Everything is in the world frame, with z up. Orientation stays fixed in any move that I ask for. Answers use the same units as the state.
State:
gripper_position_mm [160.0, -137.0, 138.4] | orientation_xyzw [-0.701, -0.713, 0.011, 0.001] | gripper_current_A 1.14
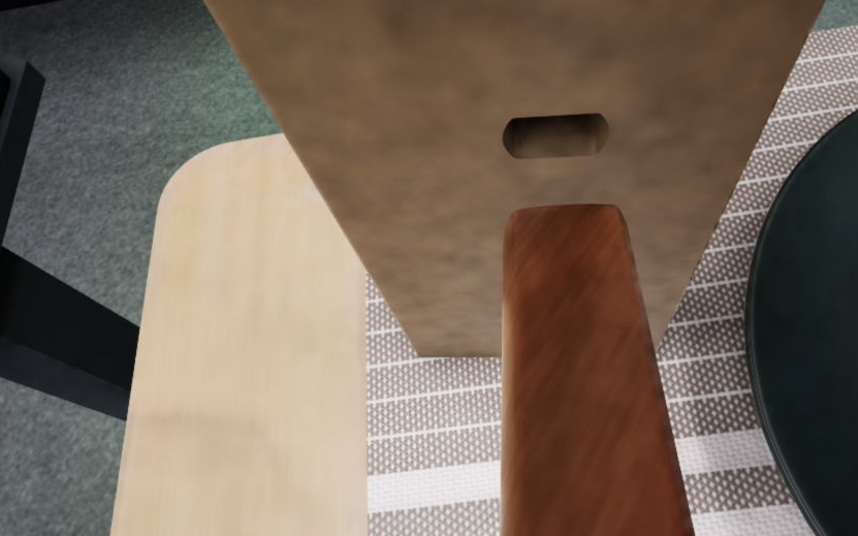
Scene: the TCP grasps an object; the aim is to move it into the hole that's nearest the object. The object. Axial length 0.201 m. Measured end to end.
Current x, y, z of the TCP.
[160.0, -137.0, 138.4]
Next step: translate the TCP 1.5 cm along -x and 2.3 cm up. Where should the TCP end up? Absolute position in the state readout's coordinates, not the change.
[145.0, -137.0, 161.4]
